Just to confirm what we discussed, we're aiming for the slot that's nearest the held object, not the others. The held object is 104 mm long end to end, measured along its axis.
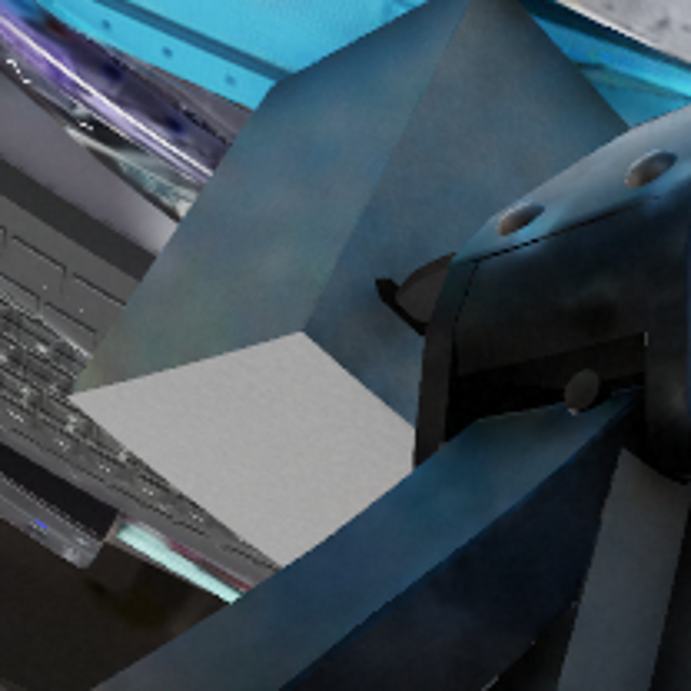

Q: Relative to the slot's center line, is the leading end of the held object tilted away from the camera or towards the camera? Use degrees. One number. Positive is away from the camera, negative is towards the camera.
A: 0
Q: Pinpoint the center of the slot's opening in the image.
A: [406, 308]
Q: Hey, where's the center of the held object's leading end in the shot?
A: [409, 305]
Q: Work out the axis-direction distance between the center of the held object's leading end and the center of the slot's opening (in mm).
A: 2.3
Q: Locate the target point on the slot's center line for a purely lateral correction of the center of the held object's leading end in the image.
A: [417, 304]
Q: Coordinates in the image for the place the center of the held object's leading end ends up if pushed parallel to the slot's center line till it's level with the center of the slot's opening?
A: [397, 308]
